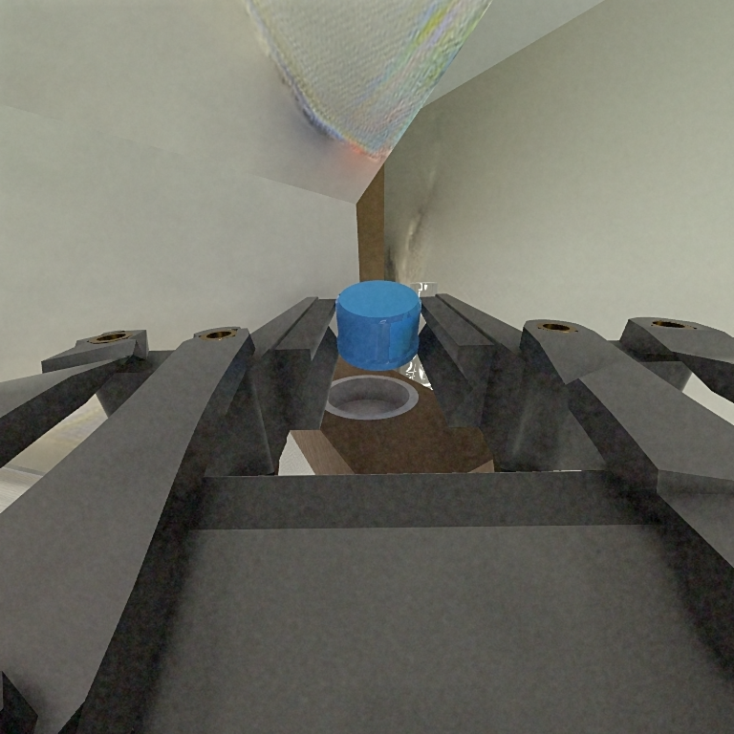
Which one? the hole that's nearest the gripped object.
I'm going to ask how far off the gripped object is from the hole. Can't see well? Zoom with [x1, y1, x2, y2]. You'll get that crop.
[260, 220, 510, 470]
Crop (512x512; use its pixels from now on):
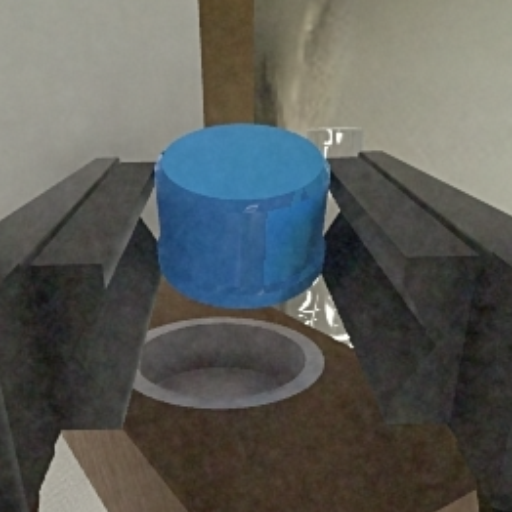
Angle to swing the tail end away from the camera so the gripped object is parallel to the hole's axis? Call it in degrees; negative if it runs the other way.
21
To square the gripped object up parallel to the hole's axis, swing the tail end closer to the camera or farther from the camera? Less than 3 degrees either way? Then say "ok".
farther
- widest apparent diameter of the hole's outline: 170 px
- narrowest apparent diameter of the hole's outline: 75 px
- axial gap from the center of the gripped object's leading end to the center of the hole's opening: 24.3 mm
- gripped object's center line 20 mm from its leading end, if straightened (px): [241, 150]
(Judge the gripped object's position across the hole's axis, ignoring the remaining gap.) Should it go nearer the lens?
No
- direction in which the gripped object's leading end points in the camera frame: [0.02, 0.75, 0.66]
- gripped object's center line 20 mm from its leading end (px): [241, 161]
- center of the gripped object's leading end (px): [240, 253]
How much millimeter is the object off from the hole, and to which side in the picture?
4.2 mm to the right
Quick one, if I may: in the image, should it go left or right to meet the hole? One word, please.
left
